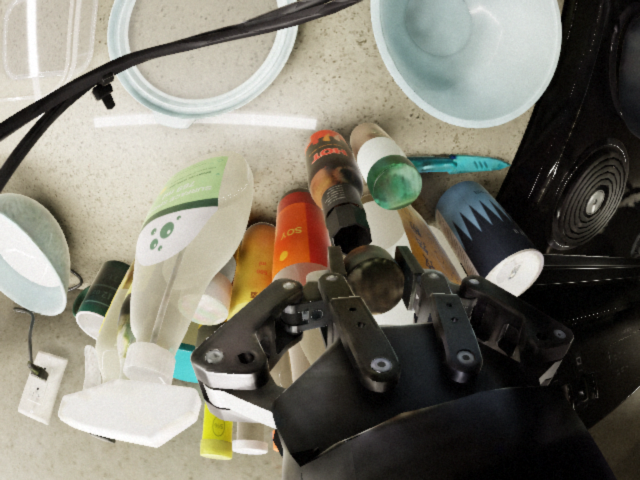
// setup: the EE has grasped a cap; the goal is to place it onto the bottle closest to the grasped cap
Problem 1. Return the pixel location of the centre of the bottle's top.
(351, 239)
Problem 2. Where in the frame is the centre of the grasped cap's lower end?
(367, 271)
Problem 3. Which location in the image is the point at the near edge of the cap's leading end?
(360, 245)
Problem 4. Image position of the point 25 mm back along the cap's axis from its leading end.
(375, 289)
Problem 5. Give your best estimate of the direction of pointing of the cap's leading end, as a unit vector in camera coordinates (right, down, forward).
[-0.01, -0.26, 0.96]
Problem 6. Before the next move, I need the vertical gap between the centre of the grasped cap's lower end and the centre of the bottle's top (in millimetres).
25 mm
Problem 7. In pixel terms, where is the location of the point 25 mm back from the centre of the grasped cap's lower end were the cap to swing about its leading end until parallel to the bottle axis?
(376, 304)
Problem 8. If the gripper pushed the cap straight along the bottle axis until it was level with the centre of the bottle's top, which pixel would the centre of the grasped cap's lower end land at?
(360, 244)
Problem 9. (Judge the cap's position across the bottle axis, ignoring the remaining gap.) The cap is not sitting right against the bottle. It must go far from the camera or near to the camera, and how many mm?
Near to the camera, by 6 mm.
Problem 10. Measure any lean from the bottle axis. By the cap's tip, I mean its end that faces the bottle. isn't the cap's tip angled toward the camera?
no
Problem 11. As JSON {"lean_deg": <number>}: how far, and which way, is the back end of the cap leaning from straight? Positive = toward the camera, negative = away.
{"lean_deg": 25}
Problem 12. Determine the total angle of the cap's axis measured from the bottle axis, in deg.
25°
